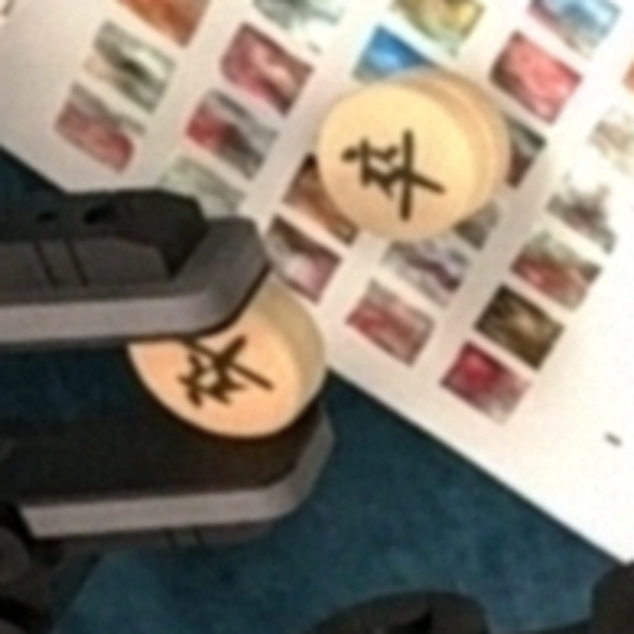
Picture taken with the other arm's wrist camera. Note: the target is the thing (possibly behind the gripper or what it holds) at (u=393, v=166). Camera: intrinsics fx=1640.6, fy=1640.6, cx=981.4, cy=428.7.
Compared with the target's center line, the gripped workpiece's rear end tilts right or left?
Left
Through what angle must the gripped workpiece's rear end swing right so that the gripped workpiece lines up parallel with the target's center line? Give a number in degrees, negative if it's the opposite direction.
7
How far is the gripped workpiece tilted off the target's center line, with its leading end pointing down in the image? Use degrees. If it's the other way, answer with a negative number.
-15
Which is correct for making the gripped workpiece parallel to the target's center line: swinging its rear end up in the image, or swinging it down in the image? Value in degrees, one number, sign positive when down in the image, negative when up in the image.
-15
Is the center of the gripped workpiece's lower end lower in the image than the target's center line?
Yes
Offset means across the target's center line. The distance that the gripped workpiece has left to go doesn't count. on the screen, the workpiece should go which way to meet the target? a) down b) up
b
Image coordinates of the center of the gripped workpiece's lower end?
[246, 330]
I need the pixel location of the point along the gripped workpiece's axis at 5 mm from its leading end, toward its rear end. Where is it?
[228, 349]
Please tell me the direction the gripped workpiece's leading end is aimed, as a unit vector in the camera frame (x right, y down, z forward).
[0.16, -0.59, 0.79]
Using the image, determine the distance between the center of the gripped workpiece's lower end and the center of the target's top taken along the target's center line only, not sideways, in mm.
31.8
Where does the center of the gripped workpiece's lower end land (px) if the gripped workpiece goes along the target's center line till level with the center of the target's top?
[336, 270]
